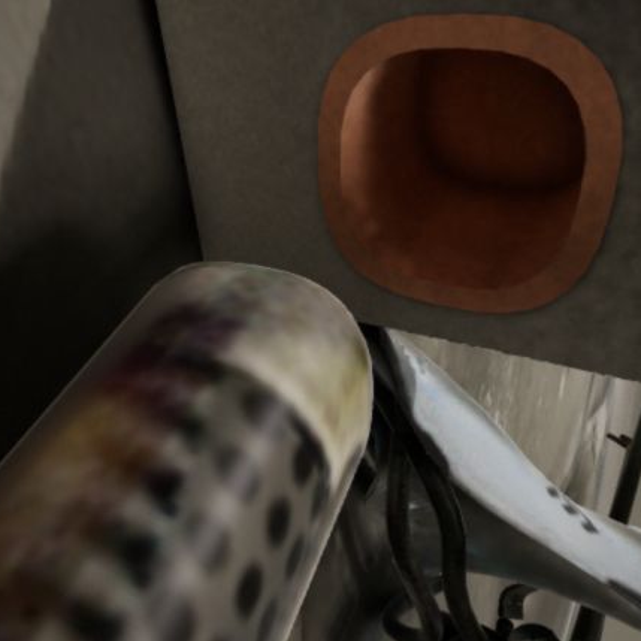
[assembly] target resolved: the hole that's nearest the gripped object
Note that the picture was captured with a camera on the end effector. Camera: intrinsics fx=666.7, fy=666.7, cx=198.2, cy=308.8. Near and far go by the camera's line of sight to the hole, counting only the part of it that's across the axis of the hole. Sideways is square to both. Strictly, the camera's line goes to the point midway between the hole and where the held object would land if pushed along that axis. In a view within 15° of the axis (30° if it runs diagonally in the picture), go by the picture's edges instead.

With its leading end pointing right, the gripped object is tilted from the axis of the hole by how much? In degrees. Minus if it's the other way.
-6
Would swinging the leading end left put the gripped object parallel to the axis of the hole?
No
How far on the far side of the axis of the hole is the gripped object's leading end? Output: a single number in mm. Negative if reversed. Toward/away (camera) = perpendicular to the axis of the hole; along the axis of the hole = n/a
15.9
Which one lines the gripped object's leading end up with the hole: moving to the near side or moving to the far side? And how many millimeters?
15.9 mm to the near side
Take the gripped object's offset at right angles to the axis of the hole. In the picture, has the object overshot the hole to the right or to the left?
It has overshot to the left.
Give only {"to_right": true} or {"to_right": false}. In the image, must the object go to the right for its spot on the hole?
{"to_right": true}
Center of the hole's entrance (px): (449, 178)
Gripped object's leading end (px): (272, 348)
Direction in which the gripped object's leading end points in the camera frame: [0.47, -0.60, 0.65]
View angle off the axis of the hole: 29 degrees
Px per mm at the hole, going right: 6.7
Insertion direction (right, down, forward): [0.56, -0.53, 0.64]
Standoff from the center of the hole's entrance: 35.4 mm
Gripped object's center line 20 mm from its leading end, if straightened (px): (189, 445)
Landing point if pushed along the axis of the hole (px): (373, 230)
